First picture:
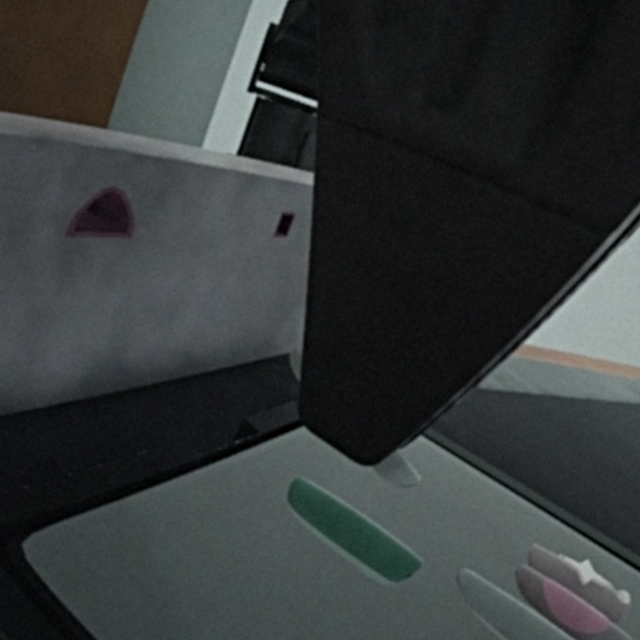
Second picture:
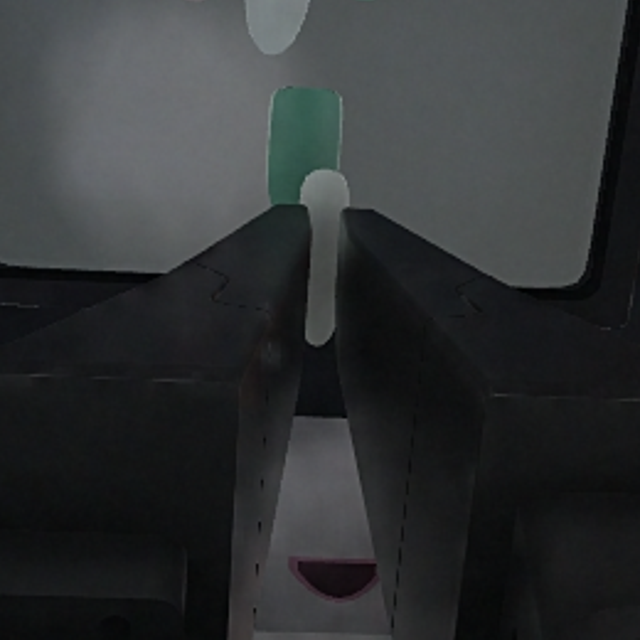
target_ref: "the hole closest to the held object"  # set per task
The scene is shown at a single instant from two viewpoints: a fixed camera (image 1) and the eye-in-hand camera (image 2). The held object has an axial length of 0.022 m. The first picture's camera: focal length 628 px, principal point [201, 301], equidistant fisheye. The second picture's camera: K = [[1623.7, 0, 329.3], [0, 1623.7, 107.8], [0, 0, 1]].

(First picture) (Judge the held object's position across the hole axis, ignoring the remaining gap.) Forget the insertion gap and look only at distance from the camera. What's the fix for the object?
Move it toward the camera.
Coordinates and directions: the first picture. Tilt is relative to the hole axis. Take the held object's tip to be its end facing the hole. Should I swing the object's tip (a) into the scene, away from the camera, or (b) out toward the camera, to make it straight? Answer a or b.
a
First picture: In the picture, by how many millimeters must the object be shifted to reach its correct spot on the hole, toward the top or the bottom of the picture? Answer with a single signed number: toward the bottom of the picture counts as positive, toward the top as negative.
-3.2 mm
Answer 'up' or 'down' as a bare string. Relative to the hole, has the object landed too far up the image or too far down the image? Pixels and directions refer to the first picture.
down
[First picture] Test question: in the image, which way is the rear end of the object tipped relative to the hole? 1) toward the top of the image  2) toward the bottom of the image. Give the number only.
2
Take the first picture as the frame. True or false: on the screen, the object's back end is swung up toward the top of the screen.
False
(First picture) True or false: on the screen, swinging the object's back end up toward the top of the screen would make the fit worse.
False
